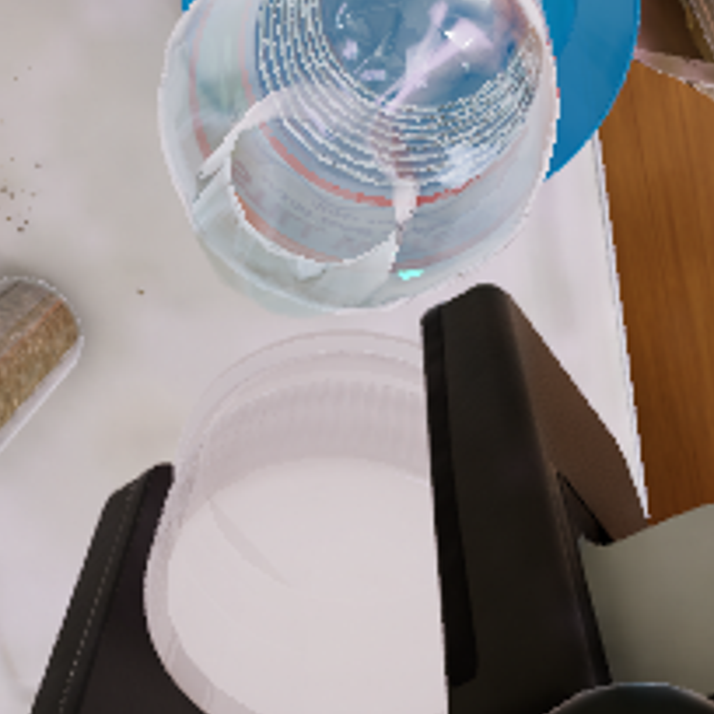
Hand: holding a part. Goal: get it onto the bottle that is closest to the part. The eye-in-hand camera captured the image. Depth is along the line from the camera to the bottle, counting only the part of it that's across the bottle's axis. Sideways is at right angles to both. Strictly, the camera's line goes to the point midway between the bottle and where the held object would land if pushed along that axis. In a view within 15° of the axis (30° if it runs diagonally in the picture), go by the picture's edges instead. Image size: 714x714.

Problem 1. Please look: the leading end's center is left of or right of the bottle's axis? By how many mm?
14.1 mm right
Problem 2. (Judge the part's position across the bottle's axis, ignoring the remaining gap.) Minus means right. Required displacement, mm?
14.1 mm
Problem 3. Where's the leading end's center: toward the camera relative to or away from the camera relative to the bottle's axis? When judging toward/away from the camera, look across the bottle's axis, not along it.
away
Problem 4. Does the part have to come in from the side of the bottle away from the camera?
Yes
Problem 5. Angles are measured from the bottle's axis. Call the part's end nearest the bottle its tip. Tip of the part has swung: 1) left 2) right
1
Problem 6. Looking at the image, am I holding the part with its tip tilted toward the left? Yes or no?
Yes
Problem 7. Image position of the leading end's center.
(350, 483)
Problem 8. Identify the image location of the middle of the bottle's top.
(295, 220)
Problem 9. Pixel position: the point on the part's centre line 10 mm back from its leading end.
(342, 572)
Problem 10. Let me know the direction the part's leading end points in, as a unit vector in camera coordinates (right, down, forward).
[0.06, -0.35, 0.93]
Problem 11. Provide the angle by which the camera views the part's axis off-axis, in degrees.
37.6
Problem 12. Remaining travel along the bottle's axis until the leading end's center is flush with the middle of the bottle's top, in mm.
35.6 mm
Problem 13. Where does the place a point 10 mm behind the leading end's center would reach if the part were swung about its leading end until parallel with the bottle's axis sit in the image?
(328, 569)
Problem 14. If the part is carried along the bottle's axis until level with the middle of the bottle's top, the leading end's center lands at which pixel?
(397, 295)
